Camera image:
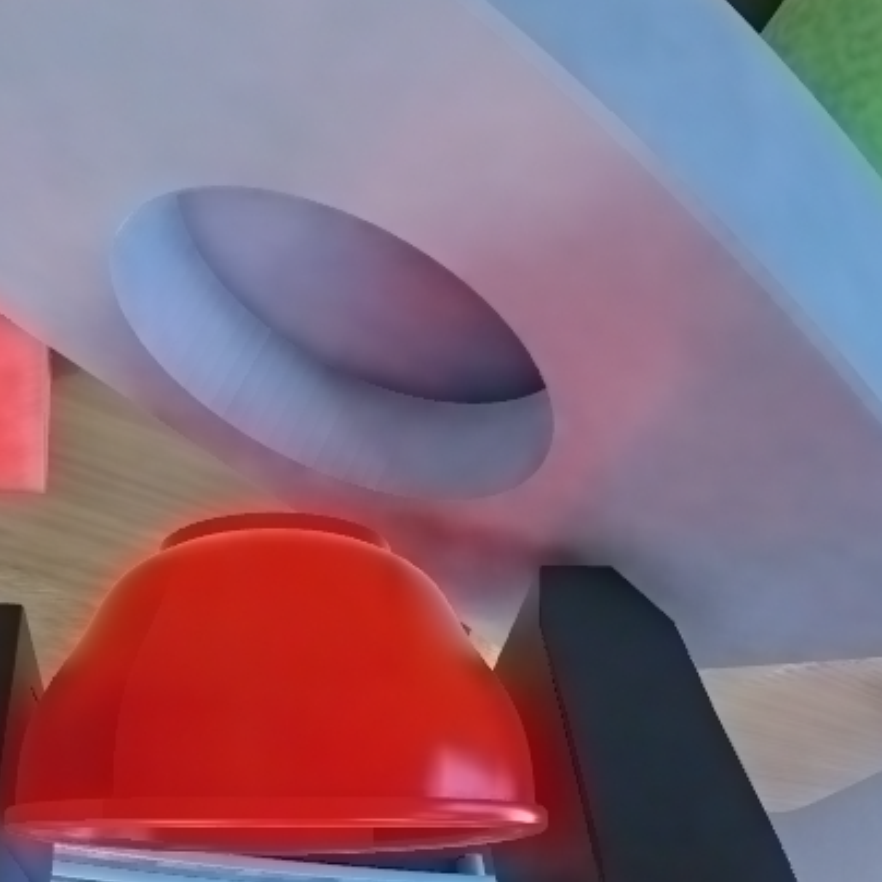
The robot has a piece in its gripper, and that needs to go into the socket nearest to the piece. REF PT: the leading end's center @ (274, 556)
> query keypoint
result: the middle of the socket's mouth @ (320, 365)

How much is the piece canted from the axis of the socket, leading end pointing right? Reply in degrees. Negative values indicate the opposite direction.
-25
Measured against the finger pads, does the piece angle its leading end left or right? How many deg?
left, 1°
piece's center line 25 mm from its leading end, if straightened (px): (153, 794)
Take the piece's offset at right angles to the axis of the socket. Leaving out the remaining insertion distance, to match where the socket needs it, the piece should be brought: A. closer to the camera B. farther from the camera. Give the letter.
A
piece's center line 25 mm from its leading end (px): (275, 822)
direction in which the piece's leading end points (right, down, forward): [0.00, -0.92, 0.38]
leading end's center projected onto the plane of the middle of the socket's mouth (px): (317, 471)
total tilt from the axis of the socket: 26°
